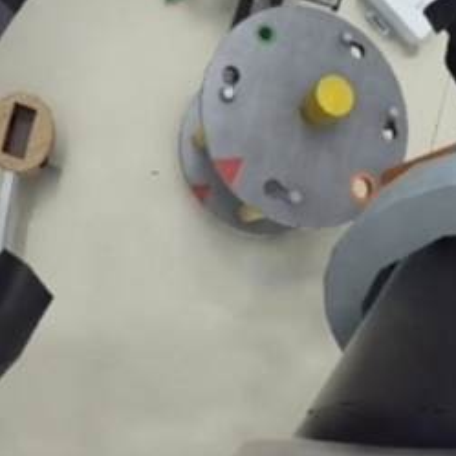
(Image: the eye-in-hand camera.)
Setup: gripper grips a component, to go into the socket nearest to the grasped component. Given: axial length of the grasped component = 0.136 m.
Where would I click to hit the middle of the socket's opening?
[362, 187]

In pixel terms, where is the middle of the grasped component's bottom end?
[386, 180]

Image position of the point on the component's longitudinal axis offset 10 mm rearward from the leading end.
[395, 177]

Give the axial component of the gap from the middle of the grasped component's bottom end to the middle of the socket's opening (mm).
19.6

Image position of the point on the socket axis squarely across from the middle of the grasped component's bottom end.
[379, 182]

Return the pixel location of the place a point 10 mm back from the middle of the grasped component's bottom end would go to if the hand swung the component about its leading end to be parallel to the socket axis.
[395, 178]

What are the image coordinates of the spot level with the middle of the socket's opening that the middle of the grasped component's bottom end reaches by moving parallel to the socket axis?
[368, 185]

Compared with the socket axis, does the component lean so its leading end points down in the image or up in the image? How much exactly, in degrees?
1 deg down

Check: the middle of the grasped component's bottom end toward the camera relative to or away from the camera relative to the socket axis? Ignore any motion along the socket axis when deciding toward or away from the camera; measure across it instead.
Away

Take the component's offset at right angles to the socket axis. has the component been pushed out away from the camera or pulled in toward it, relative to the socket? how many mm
pushed out away from the camera, 4.4 mm
